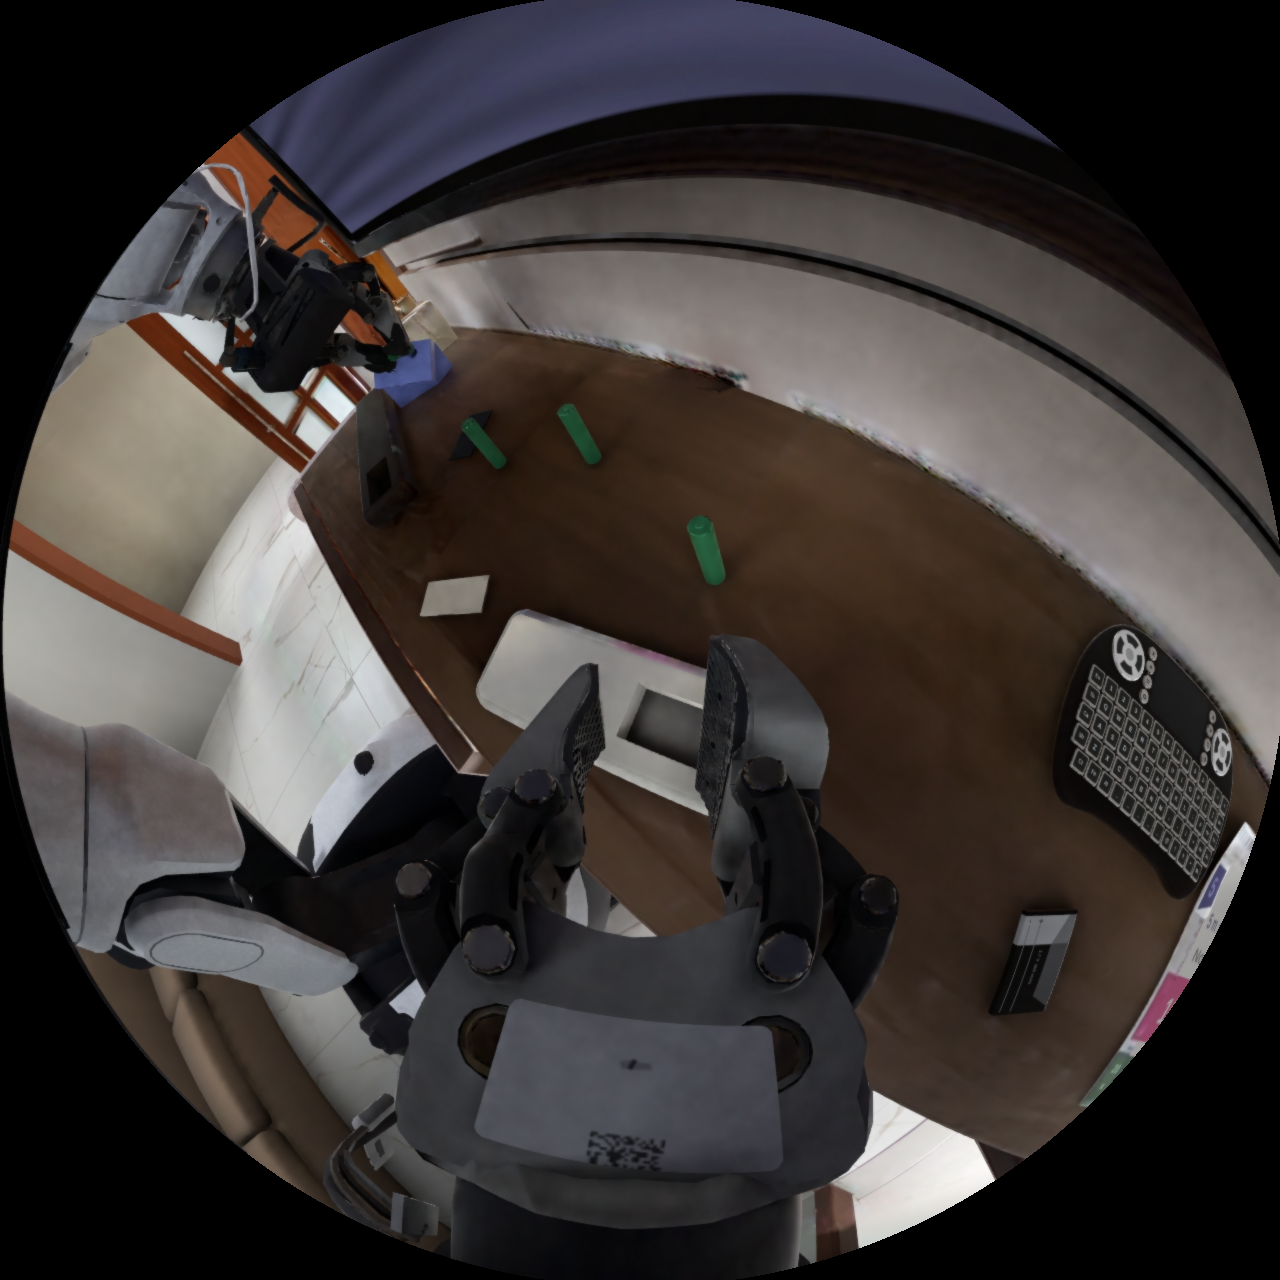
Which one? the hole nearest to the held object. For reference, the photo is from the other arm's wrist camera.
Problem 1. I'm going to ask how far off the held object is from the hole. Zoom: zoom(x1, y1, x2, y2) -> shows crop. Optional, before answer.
zoom(360, 290, 460, 390)
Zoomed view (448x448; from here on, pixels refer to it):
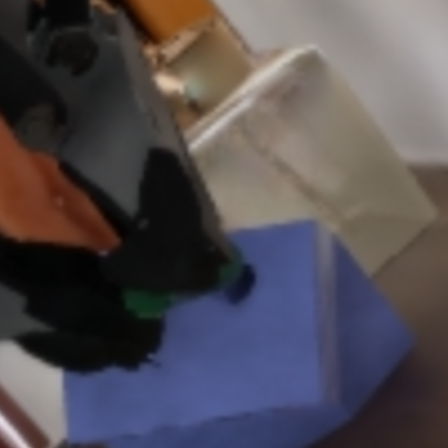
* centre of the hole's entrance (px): (230, 280)
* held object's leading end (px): (221, 264)
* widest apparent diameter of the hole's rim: 53 px
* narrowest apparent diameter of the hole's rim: 46 px
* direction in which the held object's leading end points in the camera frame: [-0.16, -0.67, 0.72]
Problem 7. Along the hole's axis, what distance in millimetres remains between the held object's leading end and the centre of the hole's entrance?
Can't tell exactly when looking along the axis: roughly 10 to 58 mm. A look from the side would settle it.
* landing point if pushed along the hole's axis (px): (241, 272)
